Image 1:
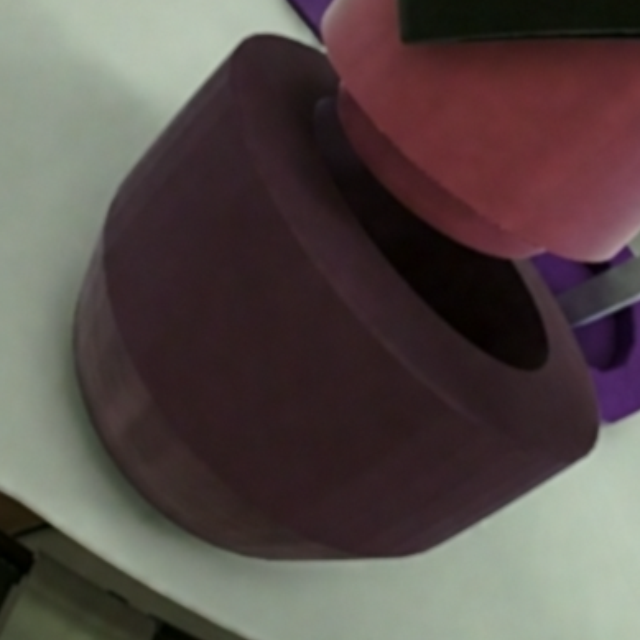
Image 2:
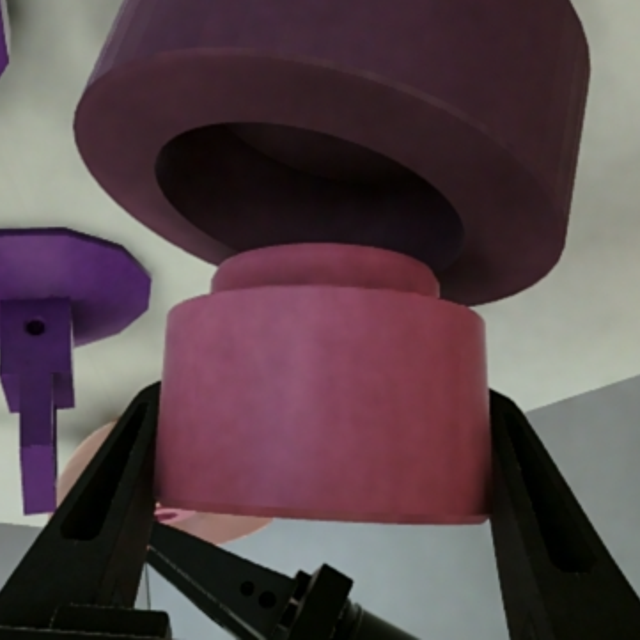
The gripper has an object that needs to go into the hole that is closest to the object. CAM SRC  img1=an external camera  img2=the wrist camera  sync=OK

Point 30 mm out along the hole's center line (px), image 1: (544, 140)
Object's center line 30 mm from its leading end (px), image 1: (537, 55)
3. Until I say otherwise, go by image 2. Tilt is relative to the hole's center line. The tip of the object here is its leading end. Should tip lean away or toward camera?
away
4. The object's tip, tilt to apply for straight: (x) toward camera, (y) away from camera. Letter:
y
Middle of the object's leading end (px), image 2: (322, 277)
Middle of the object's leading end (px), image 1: (445, 163)
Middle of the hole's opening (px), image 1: (440, 226)
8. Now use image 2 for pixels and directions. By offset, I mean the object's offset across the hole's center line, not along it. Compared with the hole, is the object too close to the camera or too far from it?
Too far
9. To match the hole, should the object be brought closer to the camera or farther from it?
Closer
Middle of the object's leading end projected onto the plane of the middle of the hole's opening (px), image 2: (333, 237)
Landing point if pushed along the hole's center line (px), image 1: (406, 196)
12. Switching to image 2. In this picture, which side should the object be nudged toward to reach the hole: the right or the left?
It should be nudged toward the left.
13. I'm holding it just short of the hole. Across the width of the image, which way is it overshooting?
To the right.
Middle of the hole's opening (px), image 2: (303, 216)
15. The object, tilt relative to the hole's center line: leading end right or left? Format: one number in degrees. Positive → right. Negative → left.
-13.5
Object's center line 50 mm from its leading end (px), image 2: (318, 485)
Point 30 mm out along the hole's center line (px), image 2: (271, 329)
